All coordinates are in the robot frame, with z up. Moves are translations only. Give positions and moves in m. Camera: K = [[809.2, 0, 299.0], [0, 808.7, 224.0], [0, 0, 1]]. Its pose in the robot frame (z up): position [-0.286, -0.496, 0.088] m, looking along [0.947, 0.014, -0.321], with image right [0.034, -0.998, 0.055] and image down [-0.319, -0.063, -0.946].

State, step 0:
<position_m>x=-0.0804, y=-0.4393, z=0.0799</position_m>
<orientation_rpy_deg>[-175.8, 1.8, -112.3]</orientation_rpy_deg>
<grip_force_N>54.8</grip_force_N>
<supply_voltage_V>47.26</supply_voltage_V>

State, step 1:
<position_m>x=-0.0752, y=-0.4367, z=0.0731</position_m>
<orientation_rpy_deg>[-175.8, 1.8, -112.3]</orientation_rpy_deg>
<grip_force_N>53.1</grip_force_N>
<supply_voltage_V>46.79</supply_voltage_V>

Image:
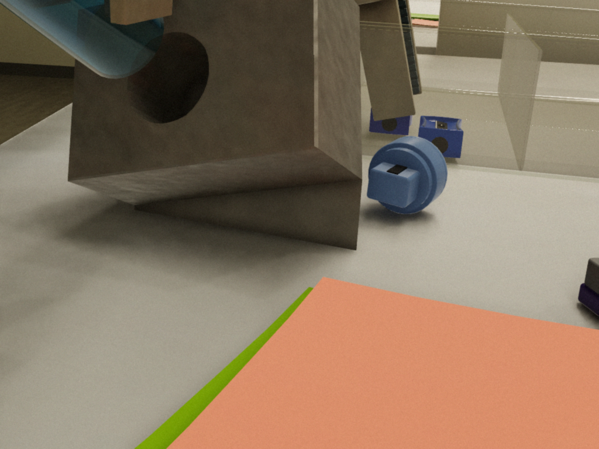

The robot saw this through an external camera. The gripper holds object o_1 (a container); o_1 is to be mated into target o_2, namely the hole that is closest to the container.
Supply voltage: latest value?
46.79 V
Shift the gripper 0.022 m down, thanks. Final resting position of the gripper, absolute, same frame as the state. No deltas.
x=-0.0752, y=-0.4367, z=0.0511
